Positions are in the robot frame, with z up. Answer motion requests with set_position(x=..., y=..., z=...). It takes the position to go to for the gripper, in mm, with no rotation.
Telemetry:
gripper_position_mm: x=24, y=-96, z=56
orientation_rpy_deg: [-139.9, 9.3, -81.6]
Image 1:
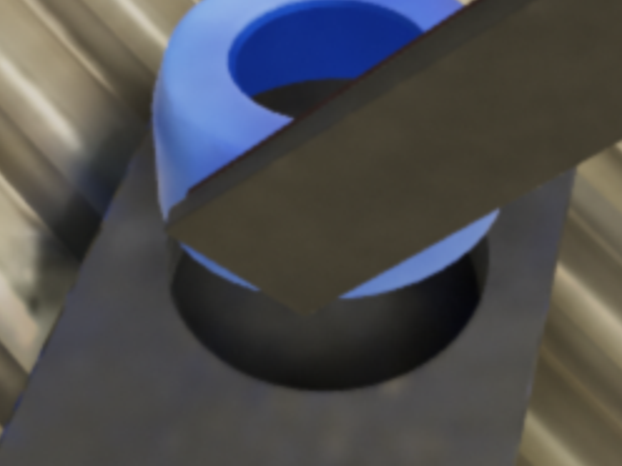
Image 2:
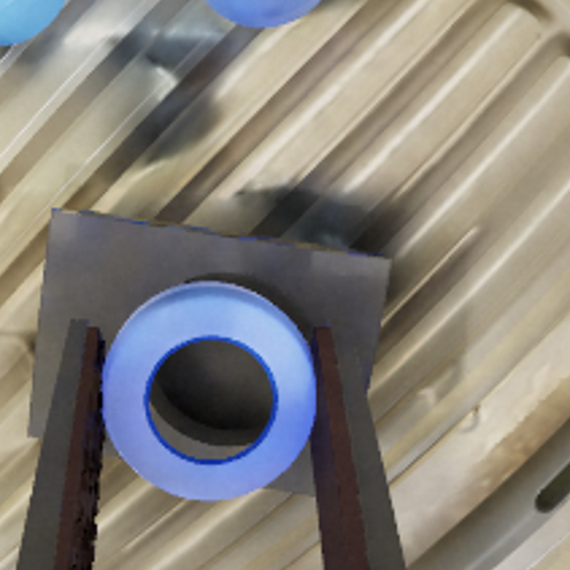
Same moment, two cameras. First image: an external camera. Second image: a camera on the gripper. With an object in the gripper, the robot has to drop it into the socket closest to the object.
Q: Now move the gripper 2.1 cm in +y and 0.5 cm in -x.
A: set_position(x=19, y=-75, z=56)
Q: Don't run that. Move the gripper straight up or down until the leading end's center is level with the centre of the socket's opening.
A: set_position(x=24, y=-96, z=35)
